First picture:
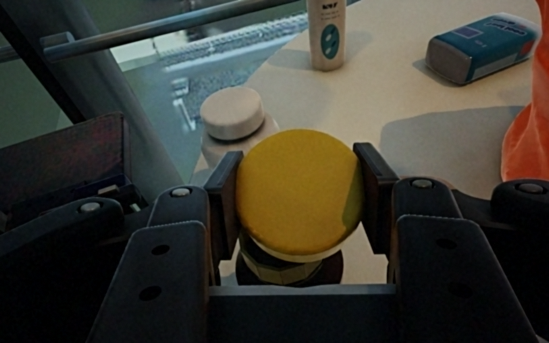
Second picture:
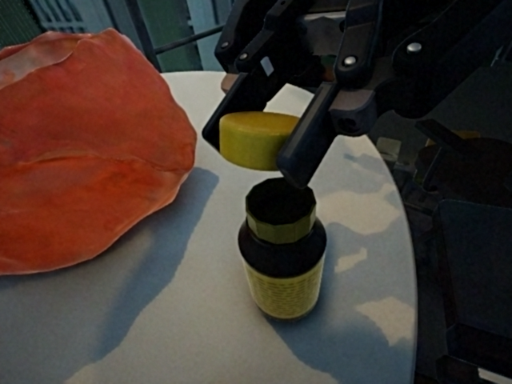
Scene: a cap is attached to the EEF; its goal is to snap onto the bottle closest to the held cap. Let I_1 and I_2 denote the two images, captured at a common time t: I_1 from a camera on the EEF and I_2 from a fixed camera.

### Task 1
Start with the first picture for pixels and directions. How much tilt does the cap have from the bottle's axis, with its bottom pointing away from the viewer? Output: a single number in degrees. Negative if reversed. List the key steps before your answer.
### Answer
Bottom at (300, 202)
10 mm back along its center line: (299, 192)
If it were straight, that would be at (297, 184)
The difference has a component of 7.2 px toward the viewer
At about 2.39 px/mm, that's 7.2 / 2.39 = 3.0 mm
Its top leans asin(3.0 / 10) = 17° that way, so its bottom points away from the viewer
=> 17
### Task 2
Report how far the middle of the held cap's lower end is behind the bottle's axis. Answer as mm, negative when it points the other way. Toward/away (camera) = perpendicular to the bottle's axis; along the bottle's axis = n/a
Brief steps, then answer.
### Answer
The first picture: bottom at (300, 202), bottle at (280, 229)
The second picture: bottom at (264, 155), bottle at (279, 199)
Let g be the gap along the axis, d the offset away from the first picture's camera, and s the offset to the right in the first picture
s ≈ 9.4 mm
In the first picture it looks 7.4 mm out along the axis: 0.54 g + 0.84 d - 0.06 s = 7.4
In the second picture it looks 21.3 mm out along the axis: 0.7 g - 0.61 d + 0.37 s = 21.3
Solving: g = 21.6 mm, d = -4.4 mm
=> -4.4
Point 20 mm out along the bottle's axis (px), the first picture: (273, 200)
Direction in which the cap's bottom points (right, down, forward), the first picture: [0.09, 0.41, 0.91]
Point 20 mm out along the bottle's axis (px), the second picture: (277, 168)
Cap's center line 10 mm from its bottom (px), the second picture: (266, 134)
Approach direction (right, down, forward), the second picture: [0.11, 0.72, 0.68]
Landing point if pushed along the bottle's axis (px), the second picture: (268, 188)
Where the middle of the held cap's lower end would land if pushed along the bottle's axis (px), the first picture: (304, 233)
